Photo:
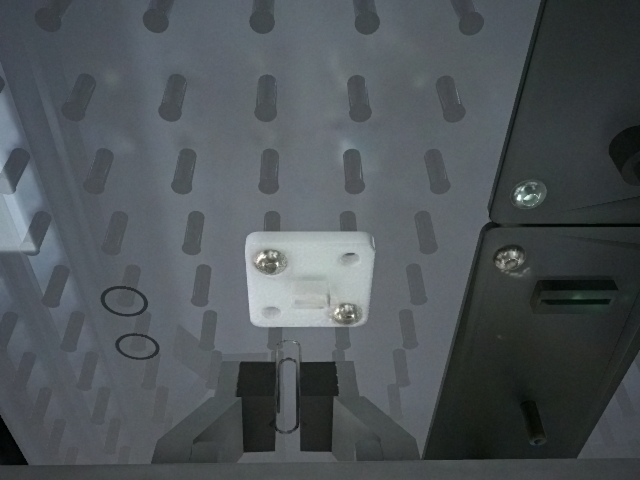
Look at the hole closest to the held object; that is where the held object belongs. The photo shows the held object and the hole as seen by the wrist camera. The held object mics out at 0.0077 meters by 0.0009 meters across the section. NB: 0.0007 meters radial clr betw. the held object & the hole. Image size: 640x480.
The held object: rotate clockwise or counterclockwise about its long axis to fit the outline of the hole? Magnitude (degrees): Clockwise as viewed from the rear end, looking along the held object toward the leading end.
0 deg
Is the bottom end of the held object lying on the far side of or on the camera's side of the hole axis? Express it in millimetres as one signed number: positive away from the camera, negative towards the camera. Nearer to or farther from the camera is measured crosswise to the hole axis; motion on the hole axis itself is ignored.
-2
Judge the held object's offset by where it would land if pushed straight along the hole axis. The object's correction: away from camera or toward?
Away from the camera.
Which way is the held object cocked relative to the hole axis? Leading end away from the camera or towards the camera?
away
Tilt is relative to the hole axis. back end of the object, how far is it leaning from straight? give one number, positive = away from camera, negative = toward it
-9°
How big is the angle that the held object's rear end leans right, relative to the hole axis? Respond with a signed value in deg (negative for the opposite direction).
0
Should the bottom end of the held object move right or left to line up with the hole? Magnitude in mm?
7 mm right
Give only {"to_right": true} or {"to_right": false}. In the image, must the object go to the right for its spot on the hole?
{"to_right": true}
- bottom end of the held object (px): (288, 339)
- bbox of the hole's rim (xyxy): [295, 299, 326, 304]
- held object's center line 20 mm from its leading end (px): (288, 390)
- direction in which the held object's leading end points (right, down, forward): [-0.04, -0.56, 0.82]
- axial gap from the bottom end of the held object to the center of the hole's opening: 16 mm
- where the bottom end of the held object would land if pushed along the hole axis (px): (288, 297)
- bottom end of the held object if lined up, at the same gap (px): (311, 343)
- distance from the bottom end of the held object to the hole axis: 7 mm
